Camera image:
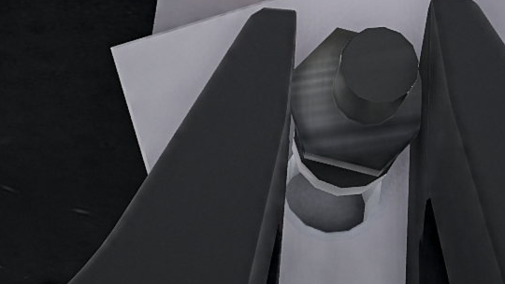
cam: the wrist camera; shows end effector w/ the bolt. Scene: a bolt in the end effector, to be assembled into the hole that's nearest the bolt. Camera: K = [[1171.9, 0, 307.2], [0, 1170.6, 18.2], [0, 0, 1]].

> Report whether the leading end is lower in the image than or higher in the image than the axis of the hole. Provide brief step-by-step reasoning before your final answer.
Leading end at [342, 145], hole at [332, 183]
Gap along the axis ≈ 12.3 mm
Pushed straight in, it lands at [334, 167]
Its miss has a component of 15.6 px up in the image
Scale that way ≈ 9.52 px/mm
Offset = 15.6 / 9.52 = 1.6 mm
Answer: Higher
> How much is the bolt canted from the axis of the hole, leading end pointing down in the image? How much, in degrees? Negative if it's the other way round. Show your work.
Leading end at [342, 145]
30 mm back along its center line: [374, 72]
If it were straight, that would be at [372, 67]
The difference has a component of 5.4 px down in the image
At about 13.82 px/mm, that's 5.4 / 13.82 = 0.4 mm
Its tail end leans asin(0.4 / 30) = 1° that way, so its leading end points up in the image
Answer: -1
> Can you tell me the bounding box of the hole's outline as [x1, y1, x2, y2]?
[282, 135, 381, 231]
